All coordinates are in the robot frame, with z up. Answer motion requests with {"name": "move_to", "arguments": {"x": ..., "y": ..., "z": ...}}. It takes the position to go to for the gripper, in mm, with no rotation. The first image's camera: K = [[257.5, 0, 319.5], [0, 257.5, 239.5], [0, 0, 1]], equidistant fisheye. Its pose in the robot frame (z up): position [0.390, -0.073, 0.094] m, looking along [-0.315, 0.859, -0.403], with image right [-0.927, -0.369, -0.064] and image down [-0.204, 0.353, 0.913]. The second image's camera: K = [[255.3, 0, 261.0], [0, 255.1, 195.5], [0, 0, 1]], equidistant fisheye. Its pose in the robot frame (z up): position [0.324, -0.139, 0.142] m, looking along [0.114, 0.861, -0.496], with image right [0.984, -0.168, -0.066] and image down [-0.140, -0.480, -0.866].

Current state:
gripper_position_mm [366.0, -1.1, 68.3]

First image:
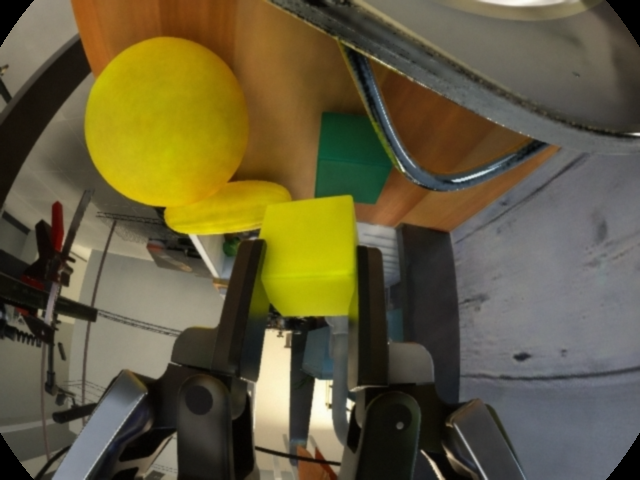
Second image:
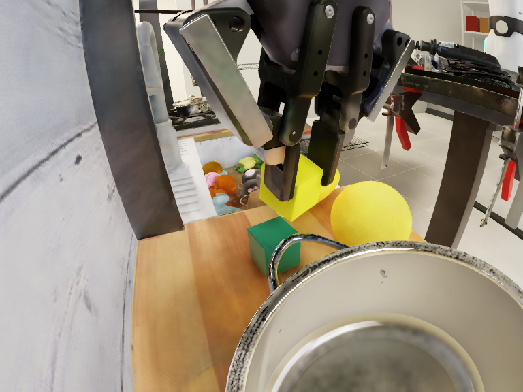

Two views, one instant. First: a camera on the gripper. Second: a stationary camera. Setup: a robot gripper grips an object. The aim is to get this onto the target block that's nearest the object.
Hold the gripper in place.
{"name": "move_to", "arguments": {"x": 366.0, "y": -1.1, "z": 68.3}}
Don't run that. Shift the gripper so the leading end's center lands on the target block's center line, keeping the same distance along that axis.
{"name": "move_to", "arguments": {"x": 353.7, "y": -3.5, "z": 68.3}}
